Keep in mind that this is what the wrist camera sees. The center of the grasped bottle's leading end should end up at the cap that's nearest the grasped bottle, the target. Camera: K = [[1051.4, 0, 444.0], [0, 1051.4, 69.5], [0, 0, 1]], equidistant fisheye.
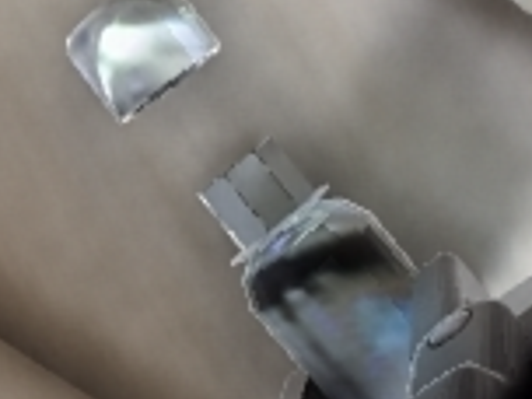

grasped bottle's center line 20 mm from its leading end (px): (325, 276)
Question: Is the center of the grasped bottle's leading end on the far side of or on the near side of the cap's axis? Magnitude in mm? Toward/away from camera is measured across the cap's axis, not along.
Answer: Can't tell exactly from this view: somewhere between 23.0 mm to the near side and 6.0 mm to the far side. I'd look again from closer, or from another side.
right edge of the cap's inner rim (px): (213, 50)
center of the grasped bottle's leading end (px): (234, 165)
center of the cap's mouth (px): (170, 84)
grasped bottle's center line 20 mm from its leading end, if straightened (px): (323, 277)
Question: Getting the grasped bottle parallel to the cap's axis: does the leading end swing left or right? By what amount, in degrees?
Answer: 0°
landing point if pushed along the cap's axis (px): (171, 85)
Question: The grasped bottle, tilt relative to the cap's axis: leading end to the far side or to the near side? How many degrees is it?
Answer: far side, 1°
